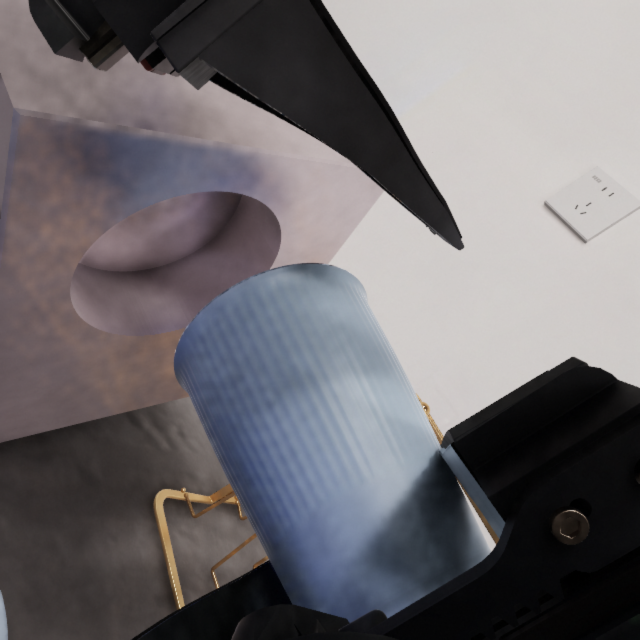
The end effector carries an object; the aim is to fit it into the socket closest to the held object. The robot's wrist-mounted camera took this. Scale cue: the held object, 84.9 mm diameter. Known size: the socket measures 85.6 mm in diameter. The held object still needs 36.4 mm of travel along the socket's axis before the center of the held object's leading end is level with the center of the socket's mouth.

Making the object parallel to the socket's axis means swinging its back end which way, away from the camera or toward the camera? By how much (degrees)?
away, 12°

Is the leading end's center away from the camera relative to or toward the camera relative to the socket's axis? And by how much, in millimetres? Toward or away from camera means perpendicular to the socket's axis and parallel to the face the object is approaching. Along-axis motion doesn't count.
away, 19 mm

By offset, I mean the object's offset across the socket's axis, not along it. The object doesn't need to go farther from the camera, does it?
No, it doesn't.

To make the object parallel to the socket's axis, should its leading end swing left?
yes

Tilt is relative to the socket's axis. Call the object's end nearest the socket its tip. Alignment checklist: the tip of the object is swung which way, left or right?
right

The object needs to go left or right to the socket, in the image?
Left

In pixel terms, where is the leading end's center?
[276, 340]

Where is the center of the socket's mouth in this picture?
[186, 272]

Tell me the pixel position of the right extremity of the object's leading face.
[366, 297]

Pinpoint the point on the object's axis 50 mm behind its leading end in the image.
[327, 442]

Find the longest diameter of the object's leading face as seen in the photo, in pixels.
207 px

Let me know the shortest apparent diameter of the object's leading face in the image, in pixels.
119 px

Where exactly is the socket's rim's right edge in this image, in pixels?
[280, 227]

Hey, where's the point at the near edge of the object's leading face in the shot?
[249, 275]

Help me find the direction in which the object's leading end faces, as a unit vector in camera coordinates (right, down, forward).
[-0.42, -0.71, 0.56]

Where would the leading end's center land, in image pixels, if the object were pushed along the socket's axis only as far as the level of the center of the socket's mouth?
[239, 274]
